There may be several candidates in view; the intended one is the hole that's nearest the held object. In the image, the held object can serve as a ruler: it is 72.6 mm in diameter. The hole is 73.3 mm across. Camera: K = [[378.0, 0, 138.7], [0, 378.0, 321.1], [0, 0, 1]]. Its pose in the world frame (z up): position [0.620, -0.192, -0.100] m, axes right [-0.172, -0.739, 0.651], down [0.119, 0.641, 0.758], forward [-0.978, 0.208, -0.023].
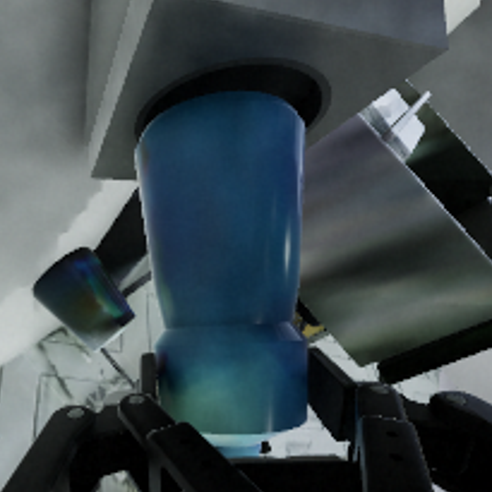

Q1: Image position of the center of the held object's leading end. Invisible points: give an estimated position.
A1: [215, 138]
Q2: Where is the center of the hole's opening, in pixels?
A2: [227, 125]
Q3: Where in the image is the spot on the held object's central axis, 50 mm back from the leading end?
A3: [222, 250]
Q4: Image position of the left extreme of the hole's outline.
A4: [144, 141]
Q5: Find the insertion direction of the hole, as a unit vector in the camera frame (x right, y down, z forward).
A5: [-0.06, -1.00, 0.04]
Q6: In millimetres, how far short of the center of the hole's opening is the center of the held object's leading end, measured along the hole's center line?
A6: 2.1 mm
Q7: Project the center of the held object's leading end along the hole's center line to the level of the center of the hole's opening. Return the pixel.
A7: [215, 134]
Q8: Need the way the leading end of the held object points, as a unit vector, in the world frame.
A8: [-0.14, -0.60, -0.79]
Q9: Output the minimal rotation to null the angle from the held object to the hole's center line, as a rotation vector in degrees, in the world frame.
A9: [1, 0, 0]
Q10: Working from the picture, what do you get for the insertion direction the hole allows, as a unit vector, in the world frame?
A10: [-0.15, -0.59, -0.79]
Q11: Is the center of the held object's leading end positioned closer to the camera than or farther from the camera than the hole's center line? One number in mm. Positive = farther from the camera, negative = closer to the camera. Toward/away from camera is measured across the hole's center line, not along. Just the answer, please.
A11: 5.1
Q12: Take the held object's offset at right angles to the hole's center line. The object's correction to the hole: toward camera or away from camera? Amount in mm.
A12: Toward camera, 5.1 mm.
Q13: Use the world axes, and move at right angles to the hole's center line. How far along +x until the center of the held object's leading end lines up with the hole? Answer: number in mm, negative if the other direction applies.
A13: 5.3
